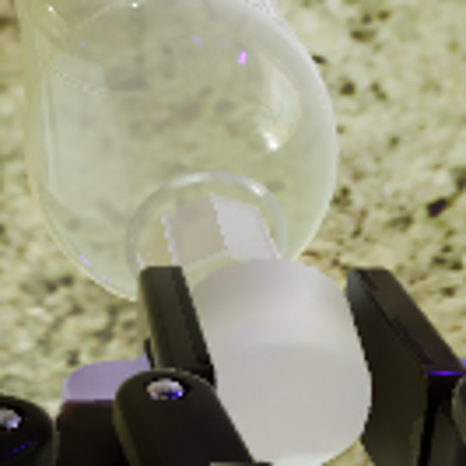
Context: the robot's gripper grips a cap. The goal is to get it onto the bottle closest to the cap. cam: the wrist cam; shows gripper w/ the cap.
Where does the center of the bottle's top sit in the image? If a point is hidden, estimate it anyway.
[224, 307]
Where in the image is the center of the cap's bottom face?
[259, 329]
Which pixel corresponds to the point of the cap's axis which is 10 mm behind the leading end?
[269, 372]
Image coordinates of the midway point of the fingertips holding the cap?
[259, 322]
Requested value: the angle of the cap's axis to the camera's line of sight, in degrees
41 degrees
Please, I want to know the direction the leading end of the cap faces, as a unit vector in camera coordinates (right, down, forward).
[0.02, -0.58, 0.81]
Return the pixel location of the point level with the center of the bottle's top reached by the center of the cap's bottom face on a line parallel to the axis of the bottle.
[254, 311]
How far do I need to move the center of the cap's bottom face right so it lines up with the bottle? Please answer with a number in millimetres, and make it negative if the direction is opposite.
-4
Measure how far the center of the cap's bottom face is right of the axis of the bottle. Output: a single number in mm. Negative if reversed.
4
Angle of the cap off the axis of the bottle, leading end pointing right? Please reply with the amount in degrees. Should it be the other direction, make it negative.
4
